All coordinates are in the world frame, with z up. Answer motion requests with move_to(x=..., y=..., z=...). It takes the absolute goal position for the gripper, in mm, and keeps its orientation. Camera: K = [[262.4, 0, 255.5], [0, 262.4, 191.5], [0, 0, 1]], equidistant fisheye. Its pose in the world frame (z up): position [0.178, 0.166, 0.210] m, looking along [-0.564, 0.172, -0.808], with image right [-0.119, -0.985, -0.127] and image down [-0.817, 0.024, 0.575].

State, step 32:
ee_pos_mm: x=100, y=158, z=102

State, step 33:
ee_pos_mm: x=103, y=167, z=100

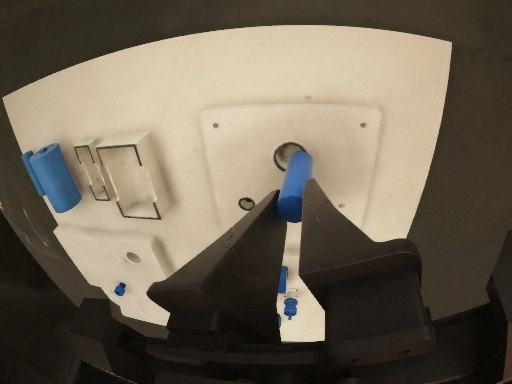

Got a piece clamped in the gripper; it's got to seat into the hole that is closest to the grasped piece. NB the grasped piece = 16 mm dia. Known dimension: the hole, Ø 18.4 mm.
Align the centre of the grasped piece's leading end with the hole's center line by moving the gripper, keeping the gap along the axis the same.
move_to(x=104, y=173, z=100)
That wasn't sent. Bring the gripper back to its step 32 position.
move_to(x=100, y=158, z=102)
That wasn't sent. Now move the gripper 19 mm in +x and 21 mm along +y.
move_to(x=122, y=188, z=100)
